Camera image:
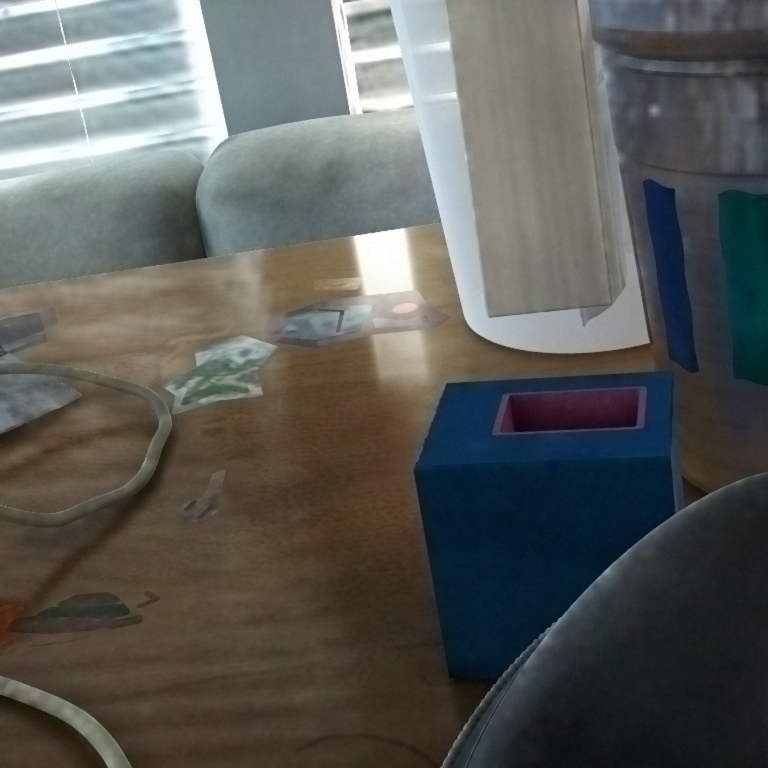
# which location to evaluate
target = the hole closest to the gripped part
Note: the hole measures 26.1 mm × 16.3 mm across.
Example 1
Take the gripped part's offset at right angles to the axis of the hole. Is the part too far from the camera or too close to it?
Too far from the camera, by 7.9 mm.
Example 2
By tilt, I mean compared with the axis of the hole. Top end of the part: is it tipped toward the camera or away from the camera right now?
away
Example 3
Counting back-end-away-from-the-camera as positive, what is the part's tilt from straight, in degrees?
14 degrees
